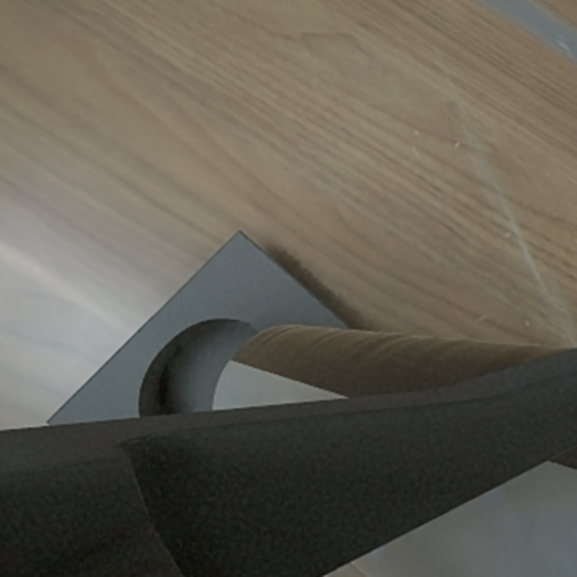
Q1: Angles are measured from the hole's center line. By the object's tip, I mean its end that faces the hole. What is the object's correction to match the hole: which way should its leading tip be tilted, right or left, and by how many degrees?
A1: Right, 19 degrees
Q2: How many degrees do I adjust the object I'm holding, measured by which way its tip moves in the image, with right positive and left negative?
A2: 19°
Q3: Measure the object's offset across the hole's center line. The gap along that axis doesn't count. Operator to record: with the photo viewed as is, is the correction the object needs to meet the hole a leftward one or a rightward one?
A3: Leftward
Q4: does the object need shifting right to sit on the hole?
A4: no
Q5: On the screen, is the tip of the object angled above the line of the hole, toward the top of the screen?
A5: Yes
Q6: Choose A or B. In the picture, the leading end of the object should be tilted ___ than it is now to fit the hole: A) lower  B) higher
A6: A
